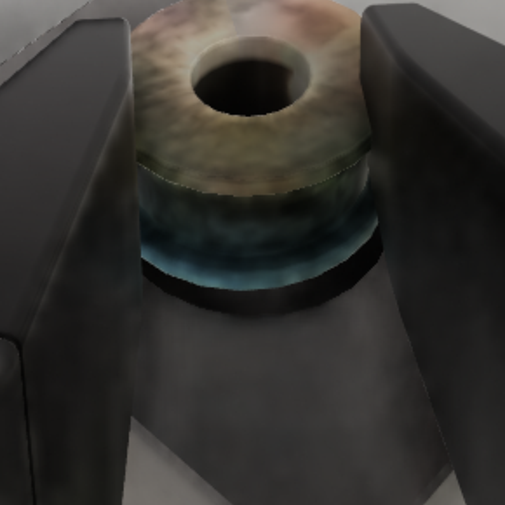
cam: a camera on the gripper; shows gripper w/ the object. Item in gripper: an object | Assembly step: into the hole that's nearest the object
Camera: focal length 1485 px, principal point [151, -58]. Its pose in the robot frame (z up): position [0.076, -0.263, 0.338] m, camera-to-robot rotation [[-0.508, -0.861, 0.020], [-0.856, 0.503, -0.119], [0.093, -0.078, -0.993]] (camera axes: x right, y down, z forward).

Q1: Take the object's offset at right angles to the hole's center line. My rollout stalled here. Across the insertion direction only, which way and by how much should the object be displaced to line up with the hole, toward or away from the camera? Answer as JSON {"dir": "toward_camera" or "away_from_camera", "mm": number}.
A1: {"dir": "away_from_camera", "mm": 2.8}
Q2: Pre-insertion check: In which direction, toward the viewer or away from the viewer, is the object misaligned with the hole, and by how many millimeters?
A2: Toward the viewer, 2.8 mm
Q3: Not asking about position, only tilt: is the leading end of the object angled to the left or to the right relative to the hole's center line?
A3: right
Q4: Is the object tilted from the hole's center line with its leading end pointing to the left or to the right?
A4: right
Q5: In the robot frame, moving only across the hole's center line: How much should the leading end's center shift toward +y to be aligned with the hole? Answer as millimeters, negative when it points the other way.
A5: -1.6
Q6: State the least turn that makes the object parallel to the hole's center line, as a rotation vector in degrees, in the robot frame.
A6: [1, -8, -4]
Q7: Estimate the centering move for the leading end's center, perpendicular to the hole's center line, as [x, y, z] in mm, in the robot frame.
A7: [1.4, -1.6, -1.9]
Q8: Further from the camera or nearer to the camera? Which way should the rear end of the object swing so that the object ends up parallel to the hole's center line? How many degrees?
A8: 5° nearer
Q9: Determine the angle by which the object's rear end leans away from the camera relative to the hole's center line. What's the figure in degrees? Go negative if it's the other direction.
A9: +5
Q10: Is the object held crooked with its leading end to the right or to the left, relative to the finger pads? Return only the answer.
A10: right
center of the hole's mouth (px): [248, 193]
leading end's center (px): [248, 183]
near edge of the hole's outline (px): [236, 317]
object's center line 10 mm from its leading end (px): [241, 91]
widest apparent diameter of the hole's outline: 292 px
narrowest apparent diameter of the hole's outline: 229 px
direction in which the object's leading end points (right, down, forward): [0.09, 0.80, 0.59]
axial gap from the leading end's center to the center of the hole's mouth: 4.8 mm
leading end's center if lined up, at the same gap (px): [252, 156]
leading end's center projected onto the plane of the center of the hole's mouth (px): [244, 219]
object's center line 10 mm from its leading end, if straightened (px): [256, 100]
